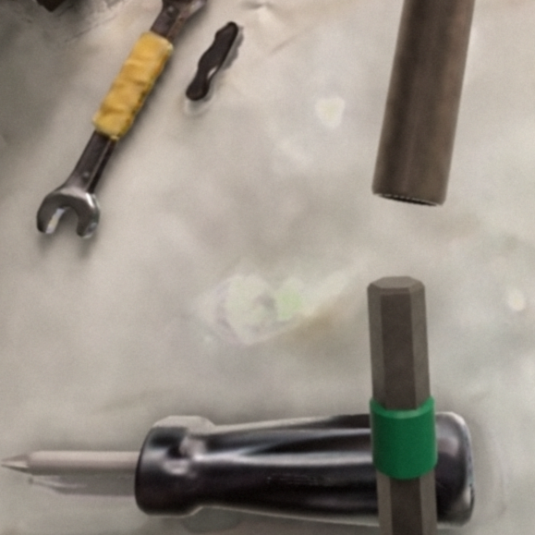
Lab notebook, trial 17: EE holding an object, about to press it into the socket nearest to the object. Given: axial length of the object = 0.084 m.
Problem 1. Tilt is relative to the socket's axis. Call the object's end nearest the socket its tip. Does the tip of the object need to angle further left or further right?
Further right
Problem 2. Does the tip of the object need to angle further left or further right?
Further right
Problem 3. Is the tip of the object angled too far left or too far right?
Too far left
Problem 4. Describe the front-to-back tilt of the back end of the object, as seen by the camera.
Leaning away from the camera
